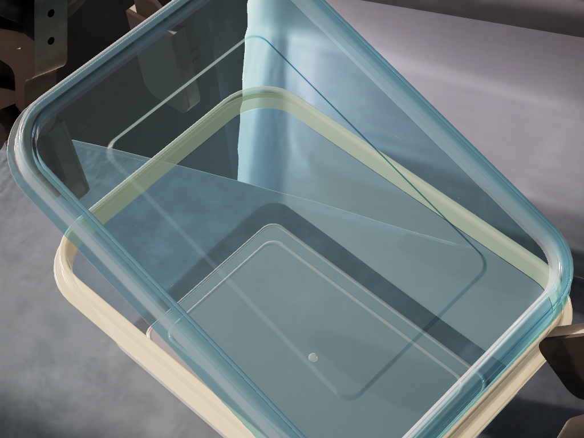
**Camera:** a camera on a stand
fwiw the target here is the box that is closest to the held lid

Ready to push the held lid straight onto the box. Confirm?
No. Tilt the held lid's tail end 15° left and 15° away from the camera, pivoting on its bottom. Move the held lid 0.7 mm right. Then slide it straight on.
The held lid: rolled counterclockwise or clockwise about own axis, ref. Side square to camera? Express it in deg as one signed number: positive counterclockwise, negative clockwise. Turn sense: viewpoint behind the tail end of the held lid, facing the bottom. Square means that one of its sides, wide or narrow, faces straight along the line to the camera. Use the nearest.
-17
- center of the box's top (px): (305, 270)
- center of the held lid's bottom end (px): (297, 213)
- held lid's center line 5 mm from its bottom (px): (301, 206)
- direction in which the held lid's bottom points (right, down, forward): [-0.22, 0.38, 0.90]
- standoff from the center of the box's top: 31.0 mm
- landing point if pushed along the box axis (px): (302, 272)
